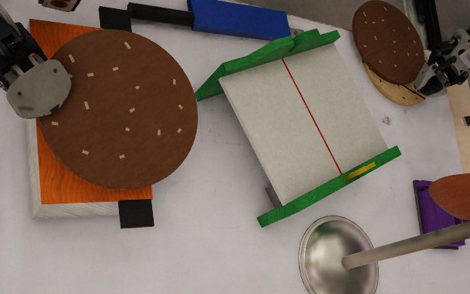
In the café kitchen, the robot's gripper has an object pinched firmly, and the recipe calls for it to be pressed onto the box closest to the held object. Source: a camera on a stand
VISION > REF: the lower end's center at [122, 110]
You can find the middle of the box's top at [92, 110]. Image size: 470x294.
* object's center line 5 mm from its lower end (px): [123, 109]
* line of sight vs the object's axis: 22 degrees
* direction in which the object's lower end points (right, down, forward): [-0.56, 0.09, 0.83]
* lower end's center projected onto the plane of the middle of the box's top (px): [112, 123]
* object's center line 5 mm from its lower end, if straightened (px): [123, 108]

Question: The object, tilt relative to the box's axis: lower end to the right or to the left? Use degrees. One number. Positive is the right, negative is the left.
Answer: -4

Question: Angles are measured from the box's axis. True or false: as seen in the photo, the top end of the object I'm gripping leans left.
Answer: False

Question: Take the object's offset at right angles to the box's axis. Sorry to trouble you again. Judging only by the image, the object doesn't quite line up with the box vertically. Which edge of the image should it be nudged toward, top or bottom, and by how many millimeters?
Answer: Top, 10.5 mm

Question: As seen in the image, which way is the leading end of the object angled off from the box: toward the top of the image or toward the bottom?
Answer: top

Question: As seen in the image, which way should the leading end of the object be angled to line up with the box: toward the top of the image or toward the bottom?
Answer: bottom

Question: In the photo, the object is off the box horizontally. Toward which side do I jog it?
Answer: The left side
